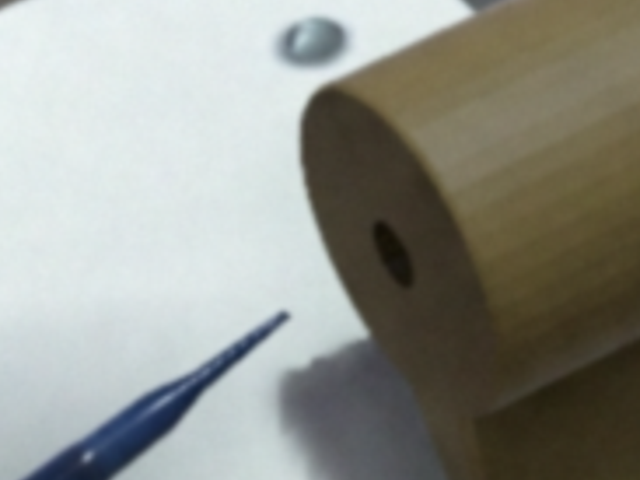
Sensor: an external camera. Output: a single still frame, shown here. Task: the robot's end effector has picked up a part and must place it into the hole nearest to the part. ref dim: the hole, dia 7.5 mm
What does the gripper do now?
Tilt the part's back end 11 degrees toward the top of the picture and 7 degrees to the near side, pivoting on its leading end. Shift the part 0.7 mm toward the top of the picture and 6.9 mm to the near side. Then guide it straight in.
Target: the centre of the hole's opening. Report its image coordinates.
[393, 254]
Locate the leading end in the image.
[286, 313]
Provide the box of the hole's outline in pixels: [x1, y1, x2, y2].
[373, 220, 413, 288]
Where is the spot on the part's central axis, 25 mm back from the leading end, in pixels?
[98, 458]
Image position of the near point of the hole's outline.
[405, 248]
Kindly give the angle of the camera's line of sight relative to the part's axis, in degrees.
80 degrees
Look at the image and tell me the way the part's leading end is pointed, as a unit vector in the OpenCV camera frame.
[0.79, -0.61, 0.05]
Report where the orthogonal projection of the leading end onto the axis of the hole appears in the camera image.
[302, 299]
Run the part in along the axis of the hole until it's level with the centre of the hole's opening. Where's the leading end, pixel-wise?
[375, 270]
